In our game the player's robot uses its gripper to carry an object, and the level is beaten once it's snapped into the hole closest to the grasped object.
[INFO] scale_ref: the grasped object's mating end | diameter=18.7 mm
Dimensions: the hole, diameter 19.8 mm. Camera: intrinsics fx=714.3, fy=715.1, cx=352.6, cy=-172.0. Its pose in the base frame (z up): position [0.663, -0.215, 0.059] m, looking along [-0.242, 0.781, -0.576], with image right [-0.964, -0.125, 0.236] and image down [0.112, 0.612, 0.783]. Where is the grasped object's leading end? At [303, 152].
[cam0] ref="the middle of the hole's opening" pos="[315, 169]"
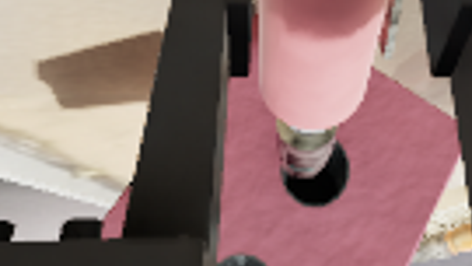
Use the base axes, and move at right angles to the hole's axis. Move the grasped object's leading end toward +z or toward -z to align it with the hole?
+z
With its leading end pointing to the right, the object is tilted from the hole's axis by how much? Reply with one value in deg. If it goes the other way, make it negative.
-0.4
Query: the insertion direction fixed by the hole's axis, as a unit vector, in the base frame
[-0.03, 1.00, 0.00]
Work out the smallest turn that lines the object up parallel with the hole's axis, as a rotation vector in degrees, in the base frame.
[-7, 0, 2]
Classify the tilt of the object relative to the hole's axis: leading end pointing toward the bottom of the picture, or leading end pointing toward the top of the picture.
down
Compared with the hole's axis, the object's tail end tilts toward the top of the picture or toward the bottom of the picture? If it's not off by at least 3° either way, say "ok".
up
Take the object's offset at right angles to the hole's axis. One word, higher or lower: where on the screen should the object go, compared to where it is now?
lower
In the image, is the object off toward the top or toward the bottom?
Top
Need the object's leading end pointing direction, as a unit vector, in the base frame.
[0.00, 0.99, 0.12]
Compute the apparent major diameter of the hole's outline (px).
70 px
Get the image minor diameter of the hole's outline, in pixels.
64 px
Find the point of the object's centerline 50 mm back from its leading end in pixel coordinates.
[313, 75]
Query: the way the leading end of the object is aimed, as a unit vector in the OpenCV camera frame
[-0.10, 0.70, 0.70]
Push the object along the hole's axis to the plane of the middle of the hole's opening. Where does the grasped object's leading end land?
[302, 160]
